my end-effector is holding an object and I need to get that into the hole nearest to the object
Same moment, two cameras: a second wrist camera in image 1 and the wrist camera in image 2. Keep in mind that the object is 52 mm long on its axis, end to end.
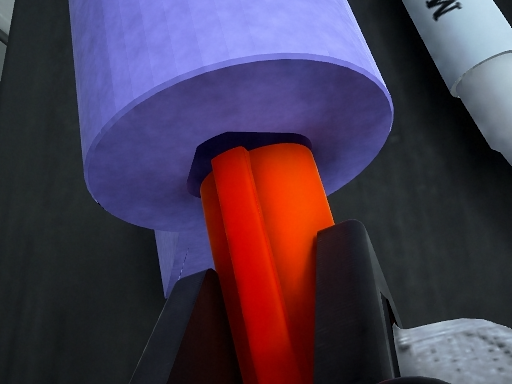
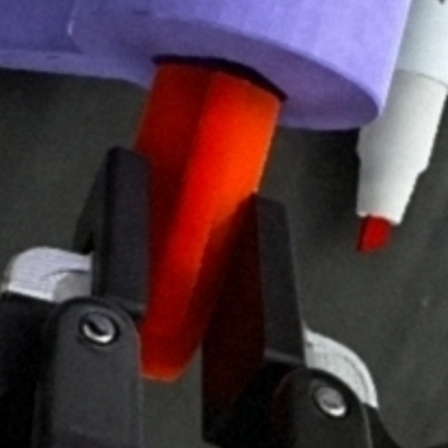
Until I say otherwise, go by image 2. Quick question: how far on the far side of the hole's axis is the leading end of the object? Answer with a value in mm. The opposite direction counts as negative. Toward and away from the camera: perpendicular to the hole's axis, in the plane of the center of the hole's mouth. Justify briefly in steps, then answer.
Image 2: leading end at (219, 84), hole at (220, 77)
Image 1: leading end at (252, 172), hole at (245, 166)
Let g be the gap along the axis, d the offset away from image 2's camera, and s the offset to the right in image 2
s ≈ 0.2 mm
In image 2 it looks 1.1 mm out along the axis: 0.97 g + 0.25 d = 1.1
In image 1 it looks 1.1 mm across the axis (right is positive): 0.49 d + 0.87 s = 1.1
Solving: g = 0.6 mm, d = 1.9 mm
=> 1.9
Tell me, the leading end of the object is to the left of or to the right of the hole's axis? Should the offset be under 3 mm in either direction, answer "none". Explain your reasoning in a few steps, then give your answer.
Leading end at (219, 84), hole at (220, 77)
Gap along the axis ≈ 0.7 mm
Pushed straight in, it lands at (220, 80)
Its miss has a component of 1.2 px right
Scale that way ≈ 5.69 px/mm
Offset = 1.2 / 5.69 = 0.2 mm
=> none
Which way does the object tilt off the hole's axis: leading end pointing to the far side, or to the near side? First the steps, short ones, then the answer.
If it were straight, the object would be seen about 76° from end-on
It's seen about 74° from end-on
Its rear end leans 76 - 74 = 2° to the near side, so its leading end points to the far side
=> Far side
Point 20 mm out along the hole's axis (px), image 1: (272, 268)
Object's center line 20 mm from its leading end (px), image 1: (278, 272)
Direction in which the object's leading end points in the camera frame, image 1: [-0.21, -0.86, 0.47]
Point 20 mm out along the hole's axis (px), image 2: (189, 186)
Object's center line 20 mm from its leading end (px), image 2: (188, 191)
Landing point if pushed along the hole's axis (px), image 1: (252, 169)
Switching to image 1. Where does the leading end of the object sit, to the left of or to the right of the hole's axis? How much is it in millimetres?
Right, 1.0 mm
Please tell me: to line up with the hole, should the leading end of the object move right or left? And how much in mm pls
Left, 1.0 mm
